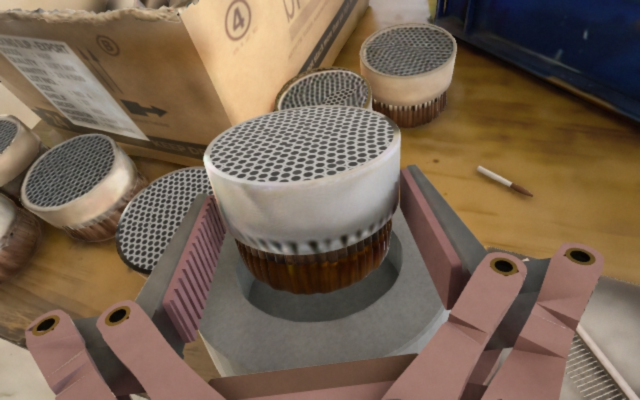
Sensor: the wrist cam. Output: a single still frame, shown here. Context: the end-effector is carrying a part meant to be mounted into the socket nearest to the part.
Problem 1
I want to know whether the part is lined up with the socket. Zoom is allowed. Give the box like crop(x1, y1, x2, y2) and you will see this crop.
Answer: crop(170, 130, 440, 400)
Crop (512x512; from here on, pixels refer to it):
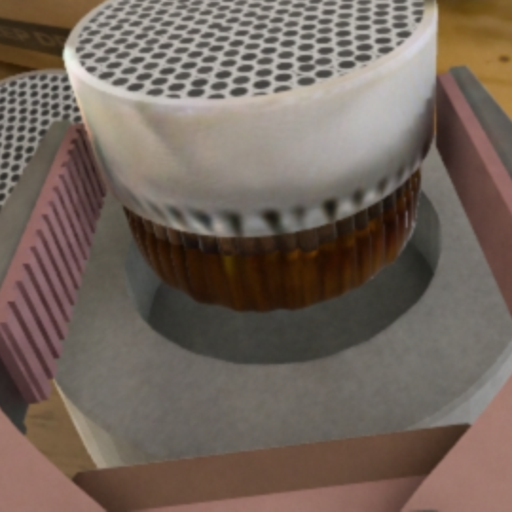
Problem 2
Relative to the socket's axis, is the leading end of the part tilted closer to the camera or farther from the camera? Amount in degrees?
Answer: 1.0° farther
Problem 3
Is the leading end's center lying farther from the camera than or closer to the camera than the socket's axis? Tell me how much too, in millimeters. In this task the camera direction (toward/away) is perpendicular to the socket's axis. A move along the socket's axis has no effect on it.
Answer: 8.3 mm farther
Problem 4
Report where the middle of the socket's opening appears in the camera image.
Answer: (281, 233)
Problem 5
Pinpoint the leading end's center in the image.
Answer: (276, 207)
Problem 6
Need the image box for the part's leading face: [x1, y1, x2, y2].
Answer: [139, 130, 416, 314]
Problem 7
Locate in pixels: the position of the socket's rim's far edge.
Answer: (267, 149)
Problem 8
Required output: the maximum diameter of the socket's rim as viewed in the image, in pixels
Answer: 319
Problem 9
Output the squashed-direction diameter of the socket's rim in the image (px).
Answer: 213
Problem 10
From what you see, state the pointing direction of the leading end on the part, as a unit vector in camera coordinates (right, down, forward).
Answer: [0.11, 0.83, 0.54]
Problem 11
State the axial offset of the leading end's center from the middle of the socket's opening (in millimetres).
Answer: 2.5
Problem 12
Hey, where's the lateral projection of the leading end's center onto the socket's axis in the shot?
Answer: (280, 226)
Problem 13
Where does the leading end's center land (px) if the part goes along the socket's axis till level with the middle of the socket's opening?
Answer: (277, 214)
